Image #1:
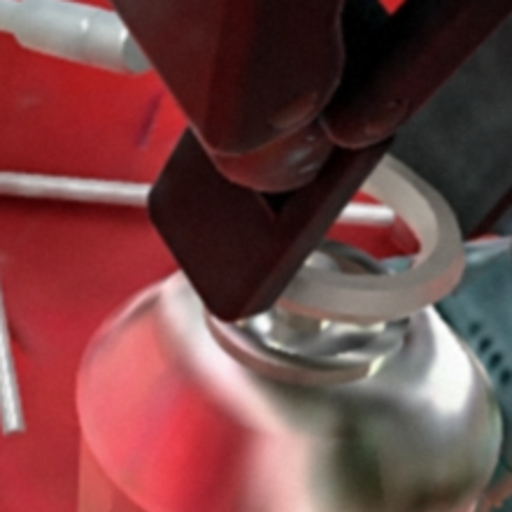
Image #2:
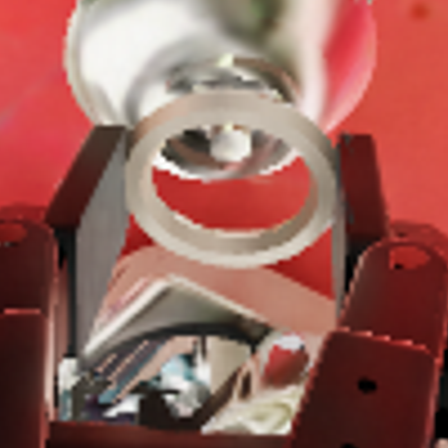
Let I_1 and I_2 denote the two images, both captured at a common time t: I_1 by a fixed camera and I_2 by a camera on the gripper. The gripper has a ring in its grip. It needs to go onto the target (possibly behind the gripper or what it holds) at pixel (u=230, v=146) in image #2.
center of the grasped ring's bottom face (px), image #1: [316, 235]
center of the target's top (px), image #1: [312, 269]
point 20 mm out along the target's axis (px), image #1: [333, 153]
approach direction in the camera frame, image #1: [-0.08, 0.71, 0.70]
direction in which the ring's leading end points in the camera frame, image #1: [-0.22, 0.73, 0.65]
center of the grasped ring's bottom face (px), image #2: [232, 170]
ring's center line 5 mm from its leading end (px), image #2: [229, 190]
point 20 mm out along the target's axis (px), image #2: [237, 230]
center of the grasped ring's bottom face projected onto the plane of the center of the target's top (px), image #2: [230, 148]
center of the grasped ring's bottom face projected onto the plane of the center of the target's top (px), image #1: [310, 267]
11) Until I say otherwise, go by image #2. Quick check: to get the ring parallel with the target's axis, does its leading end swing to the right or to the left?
left
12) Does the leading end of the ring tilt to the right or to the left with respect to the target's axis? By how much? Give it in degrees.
8° right
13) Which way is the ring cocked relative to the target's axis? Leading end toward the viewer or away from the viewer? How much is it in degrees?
3° away
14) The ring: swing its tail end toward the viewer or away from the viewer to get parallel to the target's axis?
away
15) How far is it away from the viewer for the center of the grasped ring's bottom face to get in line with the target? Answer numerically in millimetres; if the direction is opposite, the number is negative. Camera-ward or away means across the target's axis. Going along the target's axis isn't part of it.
0
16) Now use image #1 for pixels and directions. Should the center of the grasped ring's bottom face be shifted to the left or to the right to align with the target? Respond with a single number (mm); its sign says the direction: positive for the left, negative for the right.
0
